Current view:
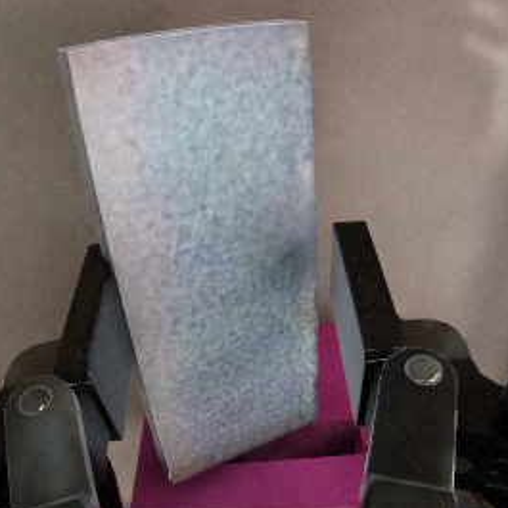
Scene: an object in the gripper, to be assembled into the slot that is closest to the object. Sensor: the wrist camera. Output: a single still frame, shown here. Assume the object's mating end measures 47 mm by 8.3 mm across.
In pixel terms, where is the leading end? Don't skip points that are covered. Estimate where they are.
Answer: (242, 443)
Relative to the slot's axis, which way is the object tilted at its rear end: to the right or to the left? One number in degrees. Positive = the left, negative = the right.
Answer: 0
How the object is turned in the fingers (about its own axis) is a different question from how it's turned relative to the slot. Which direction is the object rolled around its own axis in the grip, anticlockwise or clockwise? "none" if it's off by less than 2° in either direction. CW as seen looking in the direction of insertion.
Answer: Anticlockwise
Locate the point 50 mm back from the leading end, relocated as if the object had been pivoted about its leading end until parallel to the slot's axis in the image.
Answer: (223, 290)
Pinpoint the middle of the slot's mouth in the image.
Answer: (270, 442)
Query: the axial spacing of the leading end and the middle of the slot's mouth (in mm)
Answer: 1.0 mm
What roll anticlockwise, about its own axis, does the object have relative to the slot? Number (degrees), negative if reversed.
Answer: 27
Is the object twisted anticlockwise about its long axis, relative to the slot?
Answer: Yes
